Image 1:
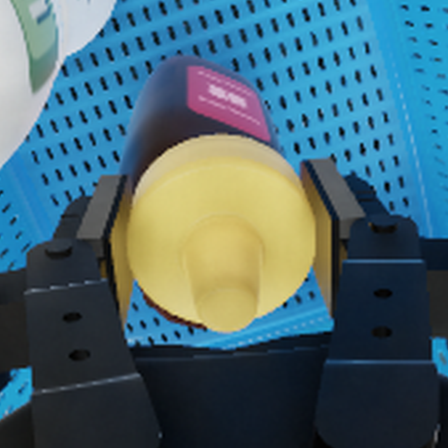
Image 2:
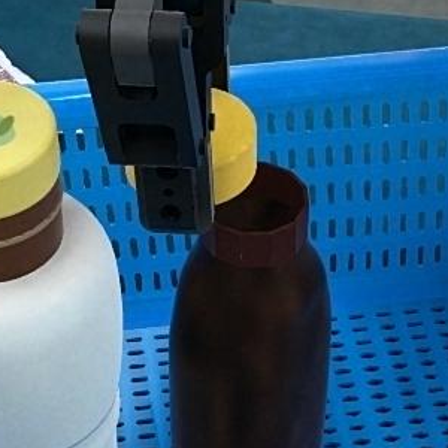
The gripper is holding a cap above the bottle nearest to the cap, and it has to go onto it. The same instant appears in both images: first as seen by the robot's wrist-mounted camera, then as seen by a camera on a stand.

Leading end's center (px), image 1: [219, 216]
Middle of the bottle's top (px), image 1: [205, 274]
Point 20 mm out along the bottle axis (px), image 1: [206, 319]
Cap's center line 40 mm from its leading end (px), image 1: [227, 311]
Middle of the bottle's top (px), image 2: [253, 197]
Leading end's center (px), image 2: [190, 165]
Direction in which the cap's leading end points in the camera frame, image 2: [0.02, 0.70, 0.72]
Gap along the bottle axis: 7 mm
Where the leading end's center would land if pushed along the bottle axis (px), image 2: [191, 183]
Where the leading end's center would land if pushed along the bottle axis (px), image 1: [218, 203]
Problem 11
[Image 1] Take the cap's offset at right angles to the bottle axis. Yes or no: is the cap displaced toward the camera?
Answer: Yes
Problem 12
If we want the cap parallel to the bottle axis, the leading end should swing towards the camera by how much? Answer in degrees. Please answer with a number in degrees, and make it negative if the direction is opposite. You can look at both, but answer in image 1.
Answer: 1
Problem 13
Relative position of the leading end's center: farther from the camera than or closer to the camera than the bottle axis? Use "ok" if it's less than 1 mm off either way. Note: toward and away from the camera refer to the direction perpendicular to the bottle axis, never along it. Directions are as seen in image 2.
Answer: Farther
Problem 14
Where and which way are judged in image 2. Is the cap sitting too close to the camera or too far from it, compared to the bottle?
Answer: Too far
